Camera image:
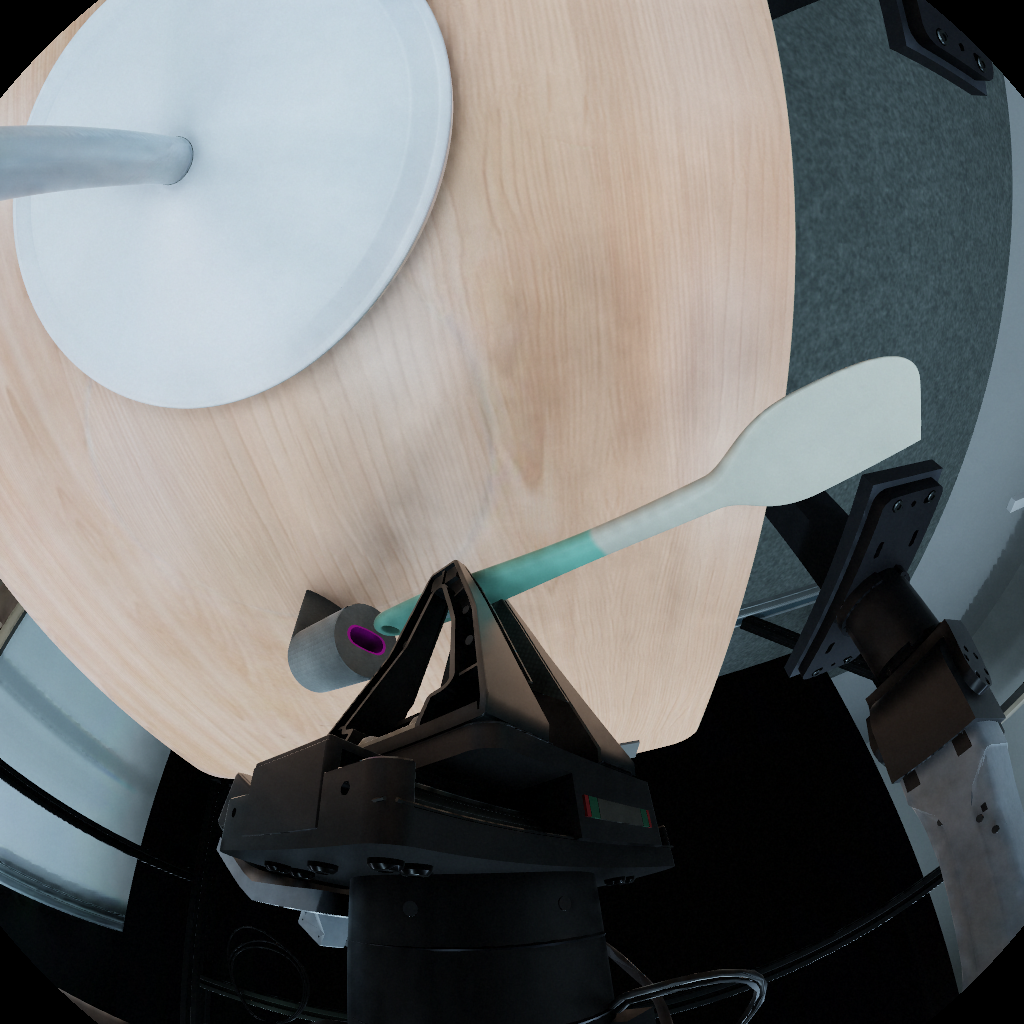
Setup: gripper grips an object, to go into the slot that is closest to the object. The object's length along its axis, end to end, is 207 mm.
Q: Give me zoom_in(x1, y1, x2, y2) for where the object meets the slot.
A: zoom_in(310, 560, 440, 690)
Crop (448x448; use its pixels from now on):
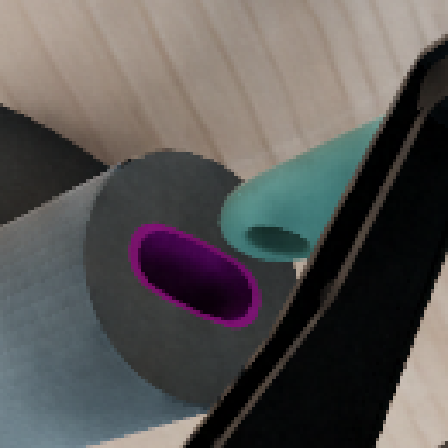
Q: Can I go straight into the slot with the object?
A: No. Shift the object 3 mm toward the bottom of the picture and 2 mm further from the camera. Then push it straight in.
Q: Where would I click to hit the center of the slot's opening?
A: (196, 276)
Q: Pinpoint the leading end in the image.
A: (240, 236)
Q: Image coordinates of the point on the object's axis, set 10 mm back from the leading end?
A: (290, 217)
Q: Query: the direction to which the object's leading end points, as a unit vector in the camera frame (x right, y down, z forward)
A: [-0.78, 0.39, 0.48]
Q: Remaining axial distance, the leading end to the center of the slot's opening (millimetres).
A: 15 mm
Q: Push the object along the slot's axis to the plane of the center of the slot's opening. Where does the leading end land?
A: (174, 263)
